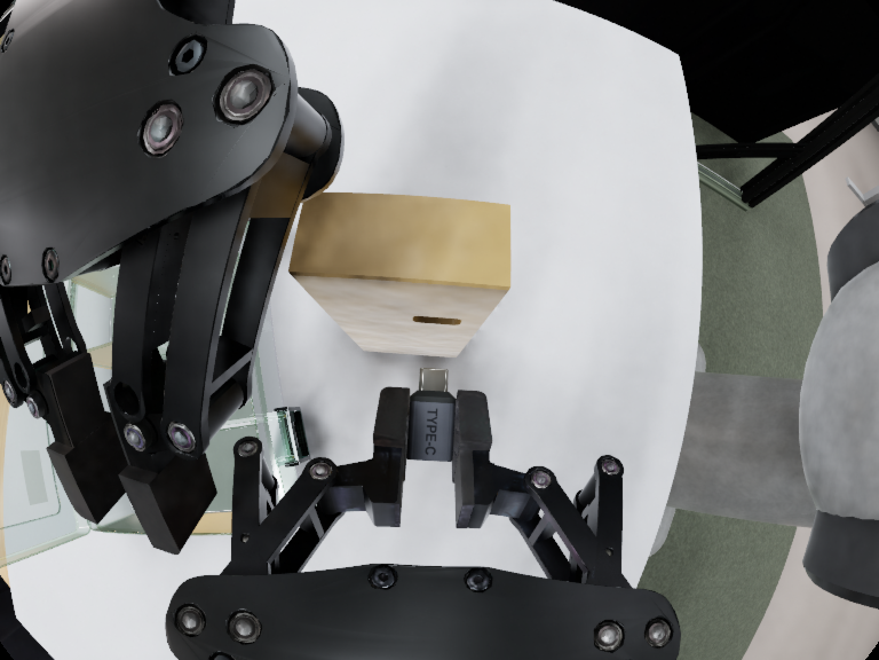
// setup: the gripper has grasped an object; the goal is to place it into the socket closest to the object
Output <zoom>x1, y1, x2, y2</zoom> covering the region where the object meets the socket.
<zoom>350, 290, 570, 510</zoom>
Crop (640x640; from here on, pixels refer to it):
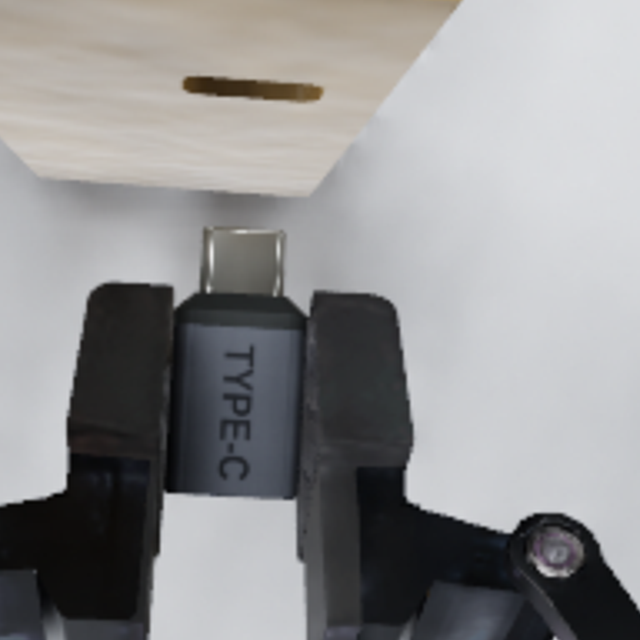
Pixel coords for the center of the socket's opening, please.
[252, 89]
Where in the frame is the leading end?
[244, 229]
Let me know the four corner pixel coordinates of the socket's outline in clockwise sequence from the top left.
[181, 74], [327, 85], [318, 103], [182, 93]
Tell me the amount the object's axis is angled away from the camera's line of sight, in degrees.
82
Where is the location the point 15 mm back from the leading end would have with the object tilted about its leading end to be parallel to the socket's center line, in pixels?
[234, 382]
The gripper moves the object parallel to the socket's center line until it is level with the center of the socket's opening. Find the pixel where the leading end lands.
[254, 84]
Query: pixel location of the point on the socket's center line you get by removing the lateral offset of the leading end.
[243, 231]
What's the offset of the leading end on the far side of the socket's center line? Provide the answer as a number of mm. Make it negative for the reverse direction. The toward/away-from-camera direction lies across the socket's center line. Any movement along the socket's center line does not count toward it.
-2.2
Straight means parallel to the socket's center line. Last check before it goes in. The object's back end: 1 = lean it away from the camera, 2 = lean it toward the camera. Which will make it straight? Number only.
1
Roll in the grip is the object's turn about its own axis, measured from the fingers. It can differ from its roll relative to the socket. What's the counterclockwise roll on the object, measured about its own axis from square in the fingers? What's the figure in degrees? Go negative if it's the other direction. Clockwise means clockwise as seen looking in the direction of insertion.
0
